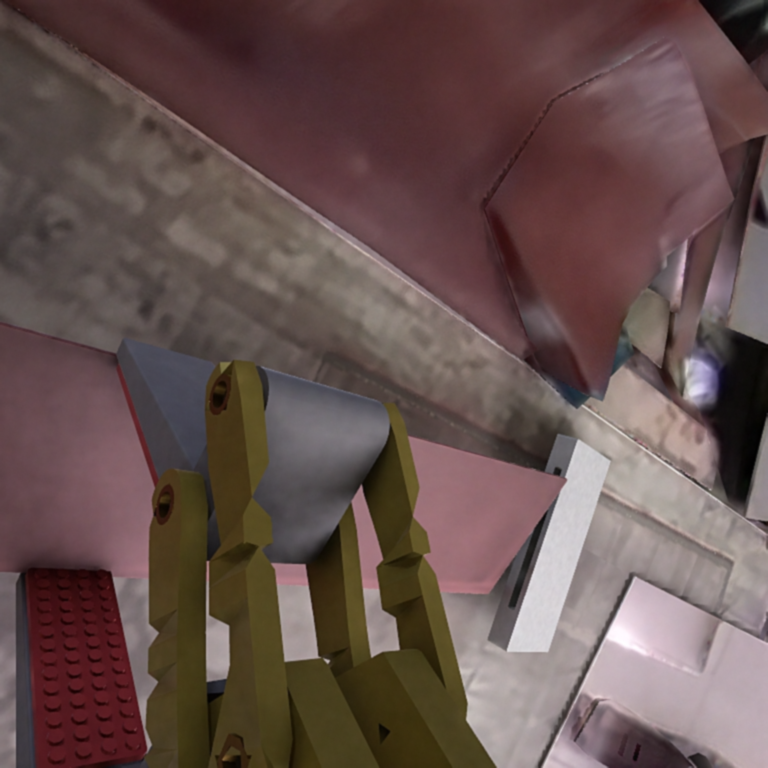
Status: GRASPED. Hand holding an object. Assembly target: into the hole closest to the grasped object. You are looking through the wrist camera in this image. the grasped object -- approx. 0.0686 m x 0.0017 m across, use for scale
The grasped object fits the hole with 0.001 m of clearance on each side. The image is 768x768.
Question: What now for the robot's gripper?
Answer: Tilt the object's tail end 5° toward the top of the picture and 8° toward the viewer, pivoting on its leading end. Roll it 22° anticlockwise, as seen from its tail end. Move the object 1.6 mm toward the top of the picture. Then guide it straight in.
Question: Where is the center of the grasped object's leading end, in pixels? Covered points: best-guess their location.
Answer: (526, 537)
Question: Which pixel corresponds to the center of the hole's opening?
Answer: (535, 536)
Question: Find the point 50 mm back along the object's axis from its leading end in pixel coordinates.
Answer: (454, 527)
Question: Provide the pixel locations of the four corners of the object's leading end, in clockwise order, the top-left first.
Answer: (566, 478), (568, 480), (489, 593), (486, 591)
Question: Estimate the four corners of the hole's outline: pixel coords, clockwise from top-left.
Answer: (555, 466), (562, 468), (514, 610), (507, 607)
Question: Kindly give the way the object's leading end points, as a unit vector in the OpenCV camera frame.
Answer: [0.74, 0.25, 0.62]
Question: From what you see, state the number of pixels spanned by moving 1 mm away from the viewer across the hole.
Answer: 2.0
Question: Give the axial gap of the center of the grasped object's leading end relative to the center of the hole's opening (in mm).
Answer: 9.3 mm
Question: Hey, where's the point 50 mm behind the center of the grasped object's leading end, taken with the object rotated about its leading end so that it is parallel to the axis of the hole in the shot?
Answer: (470, 520)
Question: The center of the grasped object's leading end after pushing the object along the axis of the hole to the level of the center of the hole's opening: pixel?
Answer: (535, 540)
